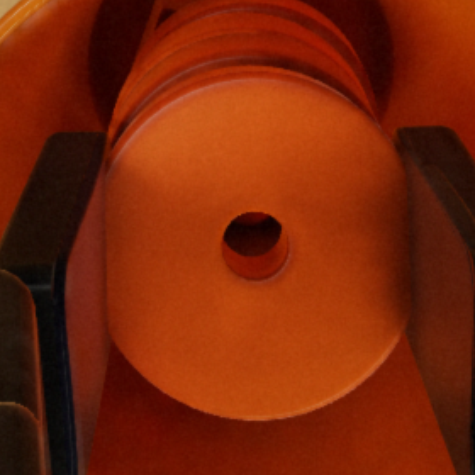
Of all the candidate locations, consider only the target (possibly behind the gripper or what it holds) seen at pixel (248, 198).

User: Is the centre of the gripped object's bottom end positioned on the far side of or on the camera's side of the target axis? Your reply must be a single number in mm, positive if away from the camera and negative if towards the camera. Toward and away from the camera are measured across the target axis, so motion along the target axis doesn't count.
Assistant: 0

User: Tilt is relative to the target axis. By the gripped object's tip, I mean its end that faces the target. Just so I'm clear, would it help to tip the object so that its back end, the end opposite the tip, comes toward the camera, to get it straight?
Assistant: No

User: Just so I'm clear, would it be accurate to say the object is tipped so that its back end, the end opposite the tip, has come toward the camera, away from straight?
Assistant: Yes

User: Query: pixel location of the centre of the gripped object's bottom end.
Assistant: (251, 224)

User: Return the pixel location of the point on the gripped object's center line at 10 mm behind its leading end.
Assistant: (253, 244)

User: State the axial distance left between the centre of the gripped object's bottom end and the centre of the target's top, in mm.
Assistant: 7 mm

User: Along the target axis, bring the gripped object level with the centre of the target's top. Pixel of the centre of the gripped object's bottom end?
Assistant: (248, 199)

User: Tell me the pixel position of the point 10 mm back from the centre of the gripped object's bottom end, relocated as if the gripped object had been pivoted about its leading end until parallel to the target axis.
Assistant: (255, 264)
